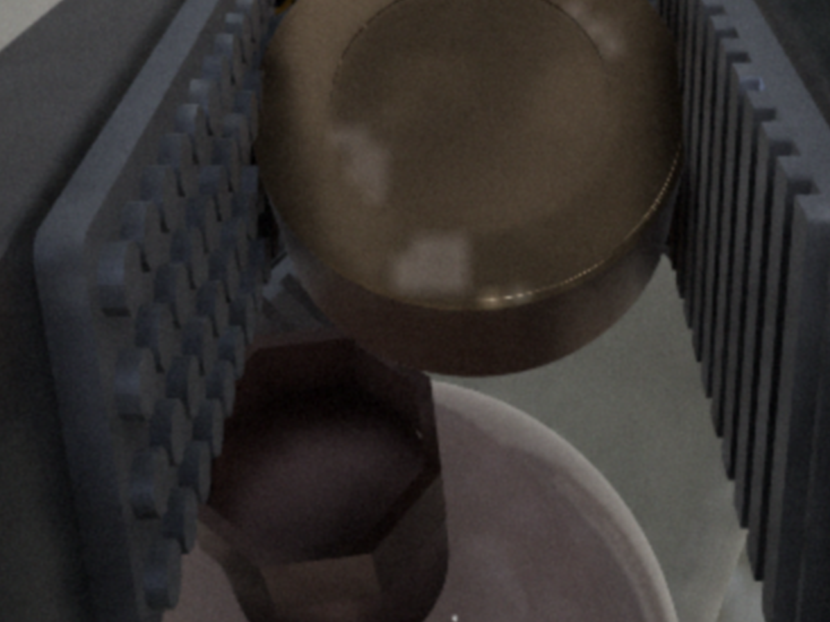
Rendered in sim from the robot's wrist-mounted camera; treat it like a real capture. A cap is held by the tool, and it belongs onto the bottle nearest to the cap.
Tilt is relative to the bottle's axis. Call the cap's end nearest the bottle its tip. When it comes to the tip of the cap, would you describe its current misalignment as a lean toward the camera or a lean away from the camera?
Away
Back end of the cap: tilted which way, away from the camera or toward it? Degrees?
Toward the camera, 10°
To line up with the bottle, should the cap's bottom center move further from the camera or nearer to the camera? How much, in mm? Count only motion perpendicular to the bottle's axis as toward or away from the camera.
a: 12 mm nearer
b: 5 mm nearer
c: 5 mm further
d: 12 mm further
b
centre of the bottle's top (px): [309, 438]
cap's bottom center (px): [476, 194]
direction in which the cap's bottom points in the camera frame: [0.00, 0.41, 0.91]
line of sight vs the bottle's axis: 27°
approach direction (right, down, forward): [0.01, 0.57, 0.82]
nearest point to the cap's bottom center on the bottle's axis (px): [265, 282]
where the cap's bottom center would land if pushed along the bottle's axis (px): [484, 360]
